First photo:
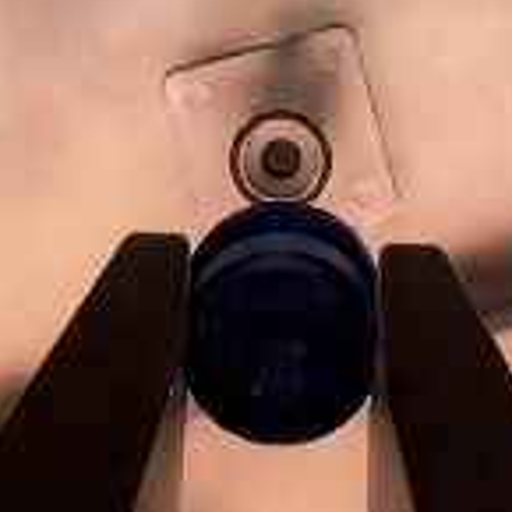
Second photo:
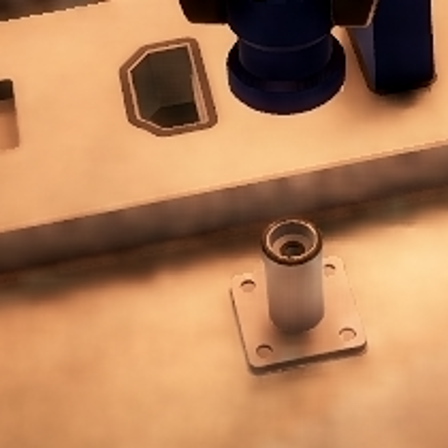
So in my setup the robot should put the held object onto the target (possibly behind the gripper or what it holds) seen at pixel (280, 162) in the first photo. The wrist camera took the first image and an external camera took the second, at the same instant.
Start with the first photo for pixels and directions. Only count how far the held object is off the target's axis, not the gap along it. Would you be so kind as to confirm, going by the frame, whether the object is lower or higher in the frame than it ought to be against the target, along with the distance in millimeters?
Lower, 7.8 mm
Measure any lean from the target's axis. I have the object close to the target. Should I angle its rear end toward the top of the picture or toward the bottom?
Top
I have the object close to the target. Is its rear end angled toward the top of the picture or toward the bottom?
Bottom
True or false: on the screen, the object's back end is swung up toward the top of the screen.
False
